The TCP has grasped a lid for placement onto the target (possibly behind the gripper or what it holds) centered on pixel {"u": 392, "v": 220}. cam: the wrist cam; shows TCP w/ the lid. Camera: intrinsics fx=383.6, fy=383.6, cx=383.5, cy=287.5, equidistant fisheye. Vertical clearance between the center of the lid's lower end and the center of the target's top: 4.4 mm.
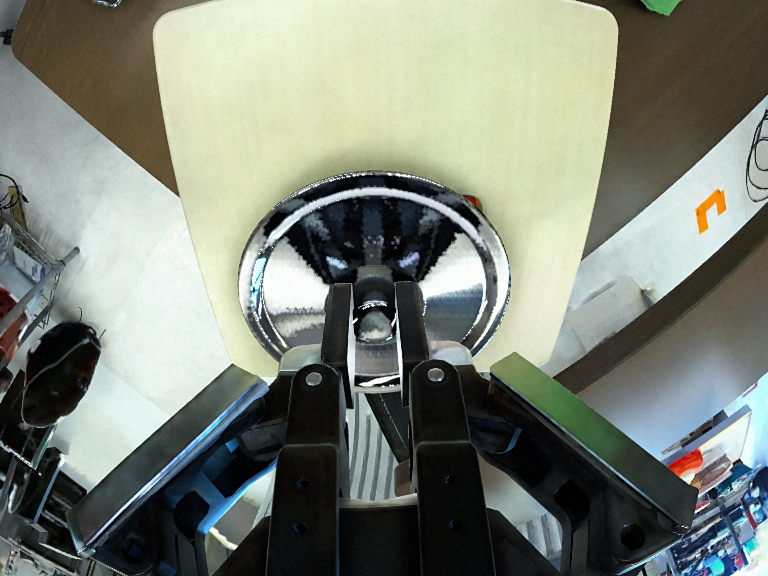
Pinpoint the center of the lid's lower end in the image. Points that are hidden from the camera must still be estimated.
[366, 296]
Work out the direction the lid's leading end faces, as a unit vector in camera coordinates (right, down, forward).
[-0.04, -0.59, 0.81]
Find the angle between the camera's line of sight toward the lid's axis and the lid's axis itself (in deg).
37.4
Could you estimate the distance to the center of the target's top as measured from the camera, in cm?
12.7 cm
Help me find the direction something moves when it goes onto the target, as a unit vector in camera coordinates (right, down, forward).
[-0.02, -0.57, 0.82]
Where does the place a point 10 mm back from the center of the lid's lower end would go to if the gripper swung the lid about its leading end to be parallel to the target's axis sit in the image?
[366, 313]
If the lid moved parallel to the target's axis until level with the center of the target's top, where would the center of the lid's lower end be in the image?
[367, 288]
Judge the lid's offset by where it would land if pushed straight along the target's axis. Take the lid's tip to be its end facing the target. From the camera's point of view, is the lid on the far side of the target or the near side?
The far side
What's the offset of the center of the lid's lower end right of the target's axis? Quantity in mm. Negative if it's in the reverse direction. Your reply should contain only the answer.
-9.3
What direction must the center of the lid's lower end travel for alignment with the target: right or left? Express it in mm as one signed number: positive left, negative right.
-9.3
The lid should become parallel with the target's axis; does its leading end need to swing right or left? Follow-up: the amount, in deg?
0.9 deg right
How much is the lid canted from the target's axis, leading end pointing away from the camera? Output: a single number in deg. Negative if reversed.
-1.4
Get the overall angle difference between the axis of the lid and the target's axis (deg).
1.7
